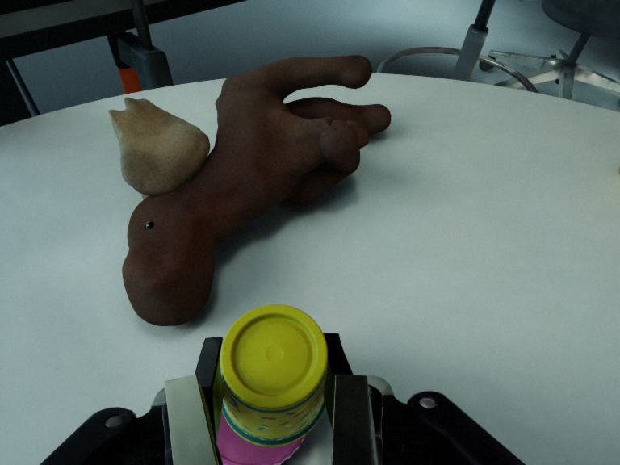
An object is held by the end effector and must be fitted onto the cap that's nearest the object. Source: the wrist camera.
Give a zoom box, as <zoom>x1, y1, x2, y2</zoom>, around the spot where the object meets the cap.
<zoom>130, 175, 420, 465</zoom>
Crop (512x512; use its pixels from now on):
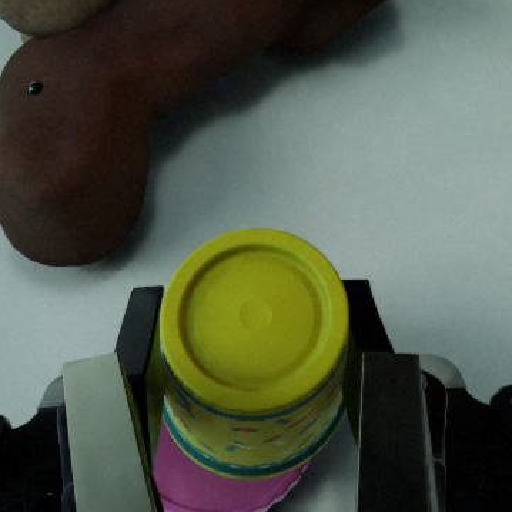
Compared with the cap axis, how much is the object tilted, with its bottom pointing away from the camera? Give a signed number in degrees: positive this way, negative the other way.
7
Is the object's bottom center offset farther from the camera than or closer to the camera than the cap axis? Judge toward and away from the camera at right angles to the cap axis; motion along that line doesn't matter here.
farther
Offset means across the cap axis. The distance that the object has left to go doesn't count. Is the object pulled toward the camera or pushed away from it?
pushed
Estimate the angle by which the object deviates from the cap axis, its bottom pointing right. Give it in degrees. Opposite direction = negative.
1
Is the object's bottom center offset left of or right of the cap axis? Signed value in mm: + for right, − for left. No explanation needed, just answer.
9
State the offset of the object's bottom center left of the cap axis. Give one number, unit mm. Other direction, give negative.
-9
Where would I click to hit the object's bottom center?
(255, 376)
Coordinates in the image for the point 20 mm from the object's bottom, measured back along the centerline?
(255, 352)
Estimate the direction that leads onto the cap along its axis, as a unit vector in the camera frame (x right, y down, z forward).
[-0.07, 0.66, 0.75]
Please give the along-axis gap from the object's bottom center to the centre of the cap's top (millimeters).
17
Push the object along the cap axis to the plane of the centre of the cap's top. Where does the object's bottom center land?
(254, 400)
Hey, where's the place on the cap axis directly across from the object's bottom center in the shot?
(219, 385)
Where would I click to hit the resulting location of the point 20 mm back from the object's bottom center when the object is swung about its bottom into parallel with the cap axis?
(256, 342)
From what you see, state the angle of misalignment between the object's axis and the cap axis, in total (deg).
7
